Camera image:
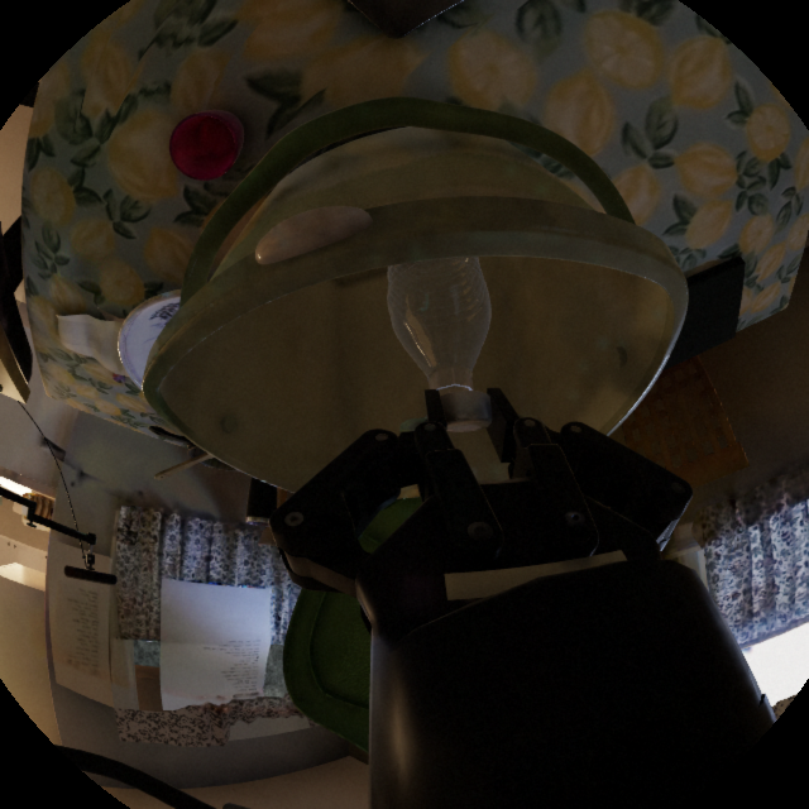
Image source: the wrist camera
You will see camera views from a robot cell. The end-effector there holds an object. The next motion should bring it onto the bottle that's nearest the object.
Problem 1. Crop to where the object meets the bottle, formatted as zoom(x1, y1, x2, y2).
zoom(400, 350, 530, 480)
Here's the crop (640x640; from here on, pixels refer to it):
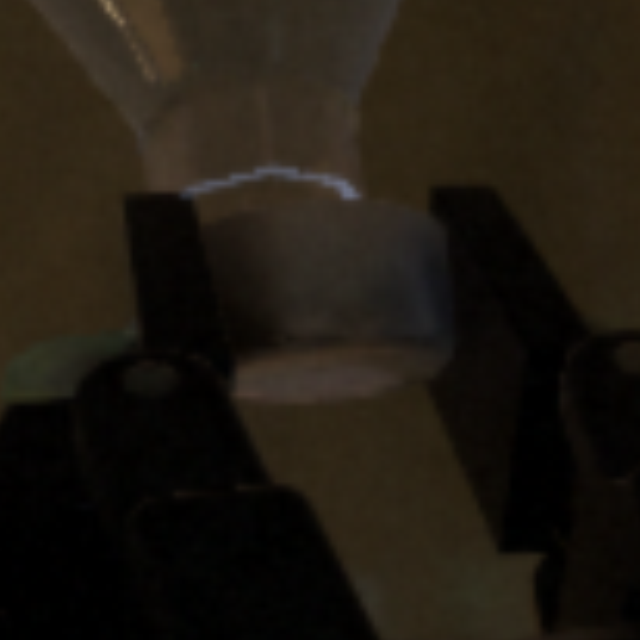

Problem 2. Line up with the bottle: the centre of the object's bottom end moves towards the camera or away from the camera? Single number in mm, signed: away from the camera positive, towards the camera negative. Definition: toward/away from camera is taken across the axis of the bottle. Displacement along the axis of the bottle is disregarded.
1.6

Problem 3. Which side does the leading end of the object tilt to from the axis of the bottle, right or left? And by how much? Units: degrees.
right, 3°

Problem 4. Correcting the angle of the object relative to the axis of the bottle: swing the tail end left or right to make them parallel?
right

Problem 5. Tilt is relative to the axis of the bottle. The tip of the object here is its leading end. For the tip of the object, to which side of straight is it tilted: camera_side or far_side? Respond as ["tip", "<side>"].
["tip", "camera_side"]

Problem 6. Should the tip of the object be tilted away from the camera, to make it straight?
Yes

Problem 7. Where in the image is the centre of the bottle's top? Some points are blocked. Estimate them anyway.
x=260, y=224

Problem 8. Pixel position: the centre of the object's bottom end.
x=312, y=241

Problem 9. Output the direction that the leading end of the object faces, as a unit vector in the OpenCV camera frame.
[-0.02, -0.95, 0.30]

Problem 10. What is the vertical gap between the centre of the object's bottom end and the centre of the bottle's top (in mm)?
3.6 mm

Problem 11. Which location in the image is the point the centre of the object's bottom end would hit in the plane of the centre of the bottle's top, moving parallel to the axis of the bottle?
x=308, y=210

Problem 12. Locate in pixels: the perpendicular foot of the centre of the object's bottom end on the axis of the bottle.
x=264, y=254
